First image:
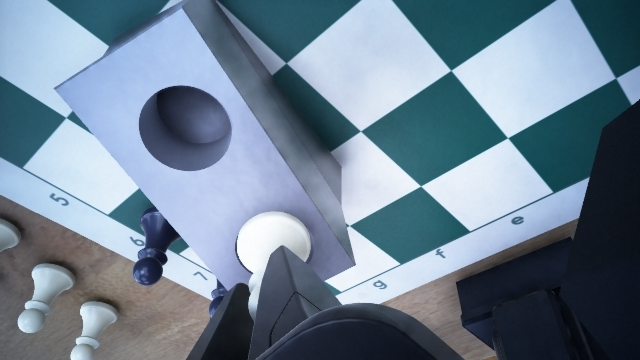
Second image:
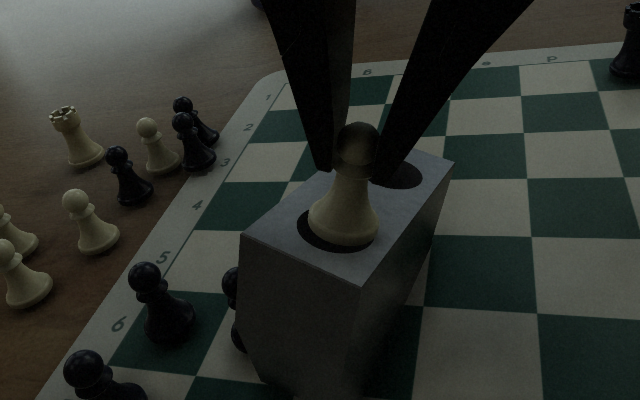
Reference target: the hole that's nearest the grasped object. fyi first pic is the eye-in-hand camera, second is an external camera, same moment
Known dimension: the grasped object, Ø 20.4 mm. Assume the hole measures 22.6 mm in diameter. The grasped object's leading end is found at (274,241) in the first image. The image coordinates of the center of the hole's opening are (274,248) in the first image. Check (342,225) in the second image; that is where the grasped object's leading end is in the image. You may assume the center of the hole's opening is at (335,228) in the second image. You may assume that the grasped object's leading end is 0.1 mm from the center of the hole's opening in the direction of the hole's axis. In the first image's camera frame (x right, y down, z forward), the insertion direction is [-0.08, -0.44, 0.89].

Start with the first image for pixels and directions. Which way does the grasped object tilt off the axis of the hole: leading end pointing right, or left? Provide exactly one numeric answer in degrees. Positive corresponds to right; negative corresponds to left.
0

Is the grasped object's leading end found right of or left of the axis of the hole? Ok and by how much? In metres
0.000 m

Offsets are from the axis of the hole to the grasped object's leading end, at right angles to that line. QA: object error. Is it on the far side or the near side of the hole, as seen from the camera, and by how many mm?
Near side, 2 mm

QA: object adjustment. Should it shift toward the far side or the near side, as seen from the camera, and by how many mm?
Far side, 2 mm
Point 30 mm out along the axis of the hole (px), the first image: (274,322)
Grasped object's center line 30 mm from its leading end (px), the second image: (360,132)
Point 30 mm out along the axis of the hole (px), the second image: (353,134)
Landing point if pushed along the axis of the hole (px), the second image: (342,226)
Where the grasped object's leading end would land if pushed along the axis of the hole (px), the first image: (274,241)
